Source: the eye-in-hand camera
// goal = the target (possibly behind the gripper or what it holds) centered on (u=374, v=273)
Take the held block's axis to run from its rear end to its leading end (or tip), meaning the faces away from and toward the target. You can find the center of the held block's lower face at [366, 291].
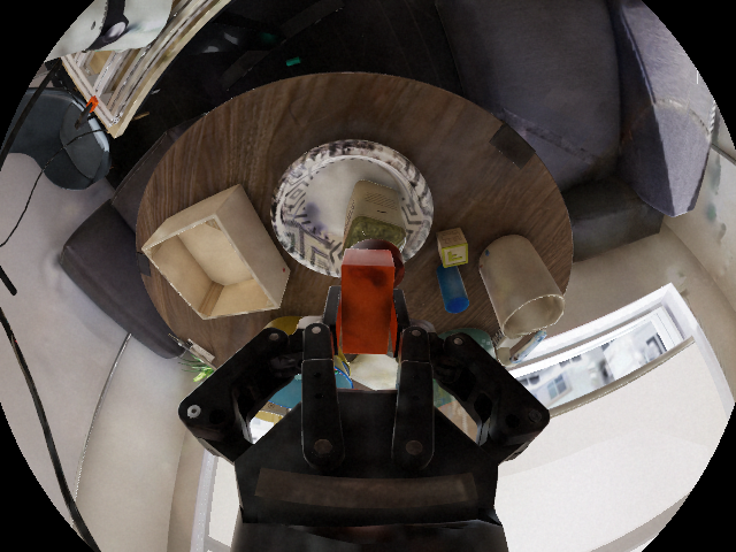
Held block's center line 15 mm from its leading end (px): [366, 302]
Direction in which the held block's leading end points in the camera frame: [0.00, -0.40, 0.92]
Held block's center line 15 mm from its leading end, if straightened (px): [366, 309]
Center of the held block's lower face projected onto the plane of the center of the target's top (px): [366, 274]
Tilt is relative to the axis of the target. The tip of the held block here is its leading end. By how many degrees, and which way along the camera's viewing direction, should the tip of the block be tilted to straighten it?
20° toward the camera
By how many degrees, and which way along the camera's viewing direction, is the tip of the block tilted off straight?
20° away from the camera
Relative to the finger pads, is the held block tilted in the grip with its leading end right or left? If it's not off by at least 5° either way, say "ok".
ok
